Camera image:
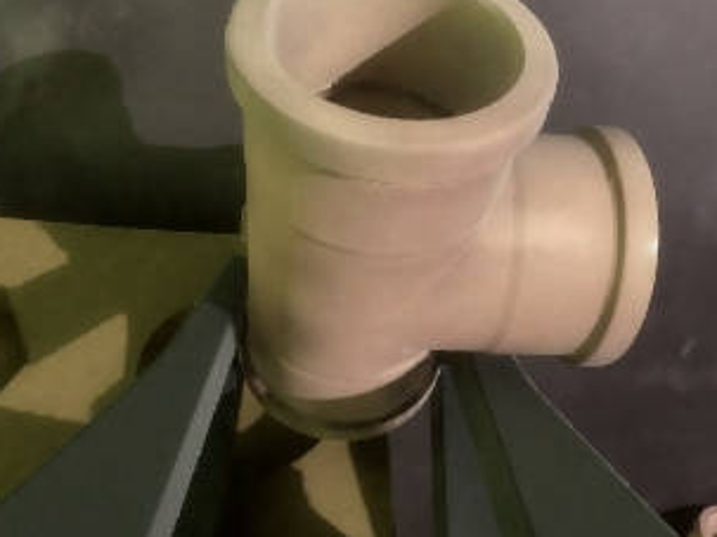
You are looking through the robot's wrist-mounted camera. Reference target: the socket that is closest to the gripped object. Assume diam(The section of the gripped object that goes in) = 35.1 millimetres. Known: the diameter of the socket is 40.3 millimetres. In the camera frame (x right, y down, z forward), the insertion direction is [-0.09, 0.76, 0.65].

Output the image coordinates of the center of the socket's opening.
[237, 379]
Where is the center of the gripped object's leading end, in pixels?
[339, 350]
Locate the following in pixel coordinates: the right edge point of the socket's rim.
[341, 384]
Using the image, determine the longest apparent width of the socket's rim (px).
206
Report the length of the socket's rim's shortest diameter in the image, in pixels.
181
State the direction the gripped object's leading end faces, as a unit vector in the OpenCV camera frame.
[-0.09, 0.76, 0.64]
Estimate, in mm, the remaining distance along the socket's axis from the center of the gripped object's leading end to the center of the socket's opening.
16.5 mm
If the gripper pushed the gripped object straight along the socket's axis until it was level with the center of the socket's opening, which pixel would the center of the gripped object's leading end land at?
[332, 388]
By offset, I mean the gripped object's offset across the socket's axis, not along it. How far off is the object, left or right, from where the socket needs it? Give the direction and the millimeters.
18.5 mm right
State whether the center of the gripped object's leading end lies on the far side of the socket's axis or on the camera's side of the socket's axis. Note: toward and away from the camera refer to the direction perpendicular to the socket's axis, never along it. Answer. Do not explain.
Camera's side
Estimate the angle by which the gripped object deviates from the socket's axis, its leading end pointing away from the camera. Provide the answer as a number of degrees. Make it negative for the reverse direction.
0
